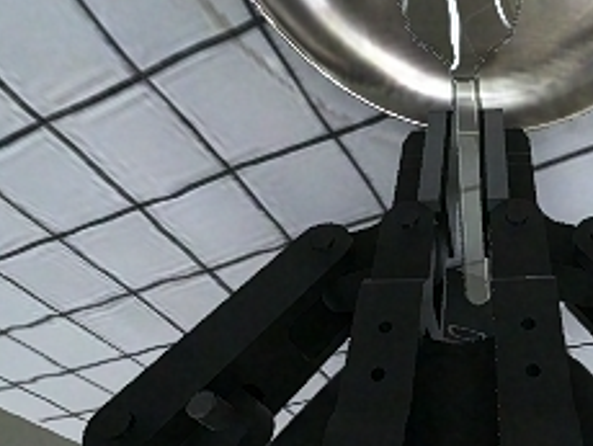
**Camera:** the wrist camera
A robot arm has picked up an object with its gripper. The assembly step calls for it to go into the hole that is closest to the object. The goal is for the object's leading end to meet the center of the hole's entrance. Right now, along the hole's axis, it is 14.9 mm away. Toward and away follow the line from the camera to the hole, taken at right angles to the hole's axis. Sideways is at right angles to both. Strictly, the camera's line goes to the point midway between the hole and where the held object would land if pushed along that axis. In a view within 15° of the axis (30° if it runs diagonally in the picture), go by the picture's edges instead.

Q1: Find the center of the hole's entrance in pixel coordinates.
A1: (467, 334)

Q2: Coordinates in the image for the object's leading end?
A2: (479, 304)

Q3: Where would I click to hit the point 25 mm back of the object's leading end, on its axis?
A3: (475, 254)

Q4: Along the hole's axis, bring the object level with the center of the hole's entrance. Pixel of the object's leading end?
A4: (467, 326)

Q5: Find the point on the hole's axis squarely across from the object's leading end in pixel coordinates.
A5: (479, 312)

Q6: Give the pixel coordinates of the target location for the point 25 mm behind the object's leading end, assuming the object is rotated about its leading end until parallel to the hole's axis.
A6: (503, 261)

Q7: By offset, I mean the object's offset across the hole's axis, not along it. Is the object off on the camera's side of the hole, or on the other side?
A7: the other side

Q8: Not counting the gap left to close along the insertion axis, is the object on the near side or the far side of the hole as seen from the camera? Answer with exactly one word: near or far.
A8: far

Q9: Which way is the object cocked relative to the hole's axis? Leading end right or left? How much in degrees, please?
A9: 23° right

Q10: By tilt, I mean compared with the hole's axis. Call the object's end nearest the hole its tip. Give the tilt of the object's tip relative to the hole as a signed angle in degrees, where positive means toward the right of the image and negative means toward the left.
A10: +23°
